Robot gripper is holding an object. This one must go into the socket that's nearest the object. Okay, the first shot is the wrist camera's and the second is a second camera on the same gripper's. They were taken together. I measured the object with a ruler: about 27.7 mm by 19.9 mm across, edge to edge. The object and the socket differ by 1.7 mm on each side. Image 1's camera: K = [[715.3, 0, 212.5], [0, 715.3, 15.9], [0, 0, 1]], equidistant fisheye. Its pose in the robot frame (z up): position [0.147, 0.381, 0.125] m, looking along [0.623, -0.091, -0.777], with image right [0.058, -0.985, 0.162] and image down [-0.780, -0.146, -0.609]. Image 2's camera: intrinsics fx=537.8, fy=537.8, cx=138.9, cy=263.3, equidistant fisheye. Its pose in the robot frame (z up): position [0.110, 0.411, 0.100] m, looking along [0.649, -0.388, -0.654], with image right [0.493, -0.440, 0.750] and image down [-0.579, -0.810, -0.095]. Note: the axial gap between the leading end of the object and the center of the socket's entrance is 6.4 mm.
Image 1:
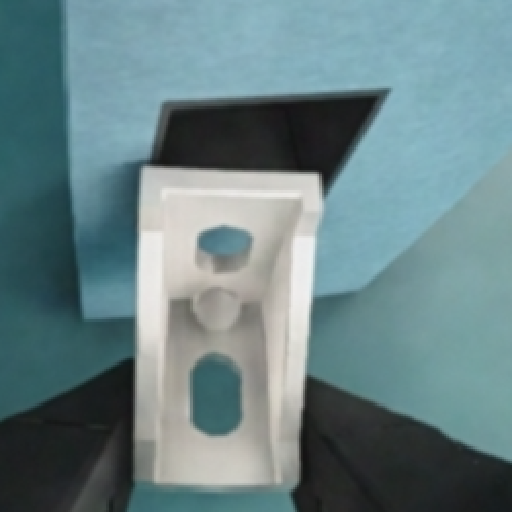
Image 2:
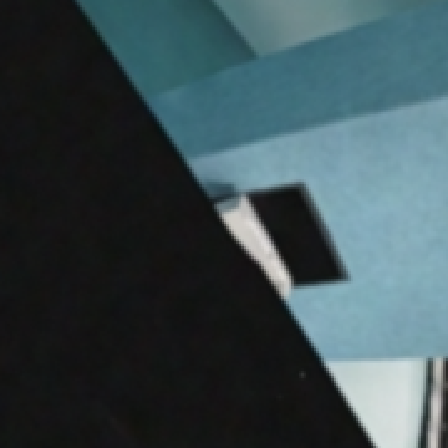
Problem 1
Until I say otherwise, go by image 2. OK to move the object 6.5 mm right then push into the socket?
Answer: No. Swing the object's tail end 15 degrees farther from the camera, pivoting on its leading end. Turn it 4 degrees clockwise, as seen from its tail end. Then make that move, and push it straight in.
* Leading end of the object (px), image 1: (221,239)
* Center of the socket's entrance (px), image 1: (250,169)
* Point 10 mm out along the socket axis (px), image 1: (265,249)
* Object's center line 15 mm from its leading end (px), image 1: (222,354)
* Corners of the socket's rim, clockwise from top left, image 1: (164,108), (385,95), (309,210), (144,224)
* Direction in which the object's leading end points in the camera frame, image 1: [0.00, -0.65, 0.76]
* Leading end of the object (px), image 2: (200,262)
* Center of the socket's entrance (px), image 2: (245,247)
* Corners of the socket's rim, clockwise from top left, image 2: (147,215), (296,184), (344,280), (206,294)
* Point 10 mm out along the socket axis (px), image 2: (229,288)
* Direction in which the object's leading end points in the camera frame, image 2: [0.33, -0.57, 0.75]
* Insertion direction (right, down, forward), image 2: [0.39, -0.73, 0.56]
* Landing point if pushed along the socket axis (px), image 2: (211,237)
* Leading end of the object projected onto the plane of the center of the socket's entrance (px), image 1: (213,190)
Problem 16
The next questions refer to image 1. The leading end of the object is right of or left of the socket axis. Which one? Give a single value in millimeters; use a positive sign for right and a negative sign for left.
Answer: -4.8
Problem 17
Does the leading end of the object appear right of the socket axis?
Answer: No
